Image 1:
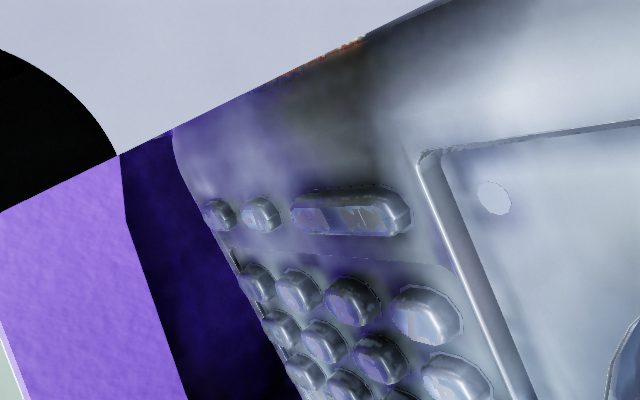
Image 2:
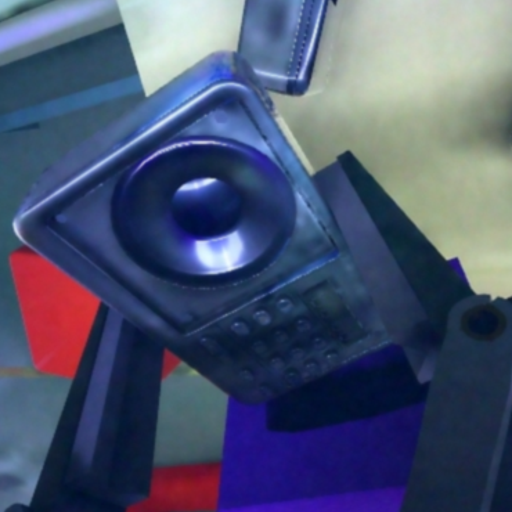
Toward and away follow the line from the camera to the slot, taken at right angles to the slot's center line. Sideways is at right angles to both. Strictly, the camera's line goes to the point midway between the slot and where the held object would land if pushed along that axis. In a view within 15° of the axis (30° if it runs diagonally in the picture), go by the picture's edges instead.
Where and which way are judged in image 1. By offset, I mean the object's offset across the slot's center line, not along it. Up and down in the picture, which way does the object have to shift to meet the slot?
Down
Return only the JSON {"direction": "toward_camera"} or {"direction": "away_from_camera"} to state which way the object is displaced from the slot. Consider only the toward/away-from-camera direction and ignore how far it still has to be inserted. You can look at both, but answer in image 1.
{"direction": "away_from_camera"}
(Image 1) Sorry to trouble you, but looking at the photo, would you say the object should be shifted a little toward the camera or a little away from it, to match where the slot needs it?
toward
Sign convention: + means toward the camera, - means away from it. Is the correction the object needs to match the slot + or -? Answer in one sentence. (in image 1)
The correction is +.
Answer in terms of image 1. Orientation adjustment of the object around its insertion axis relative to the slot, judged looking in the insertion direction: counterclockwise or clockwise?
clockwise
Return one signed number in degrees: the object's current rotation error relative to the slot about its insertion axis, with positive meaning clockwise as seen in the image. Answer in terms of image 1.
-11.1
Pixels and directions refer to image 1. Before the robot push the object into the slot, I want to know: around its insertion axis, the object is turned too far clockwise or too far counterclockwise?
Too far counterclockwise
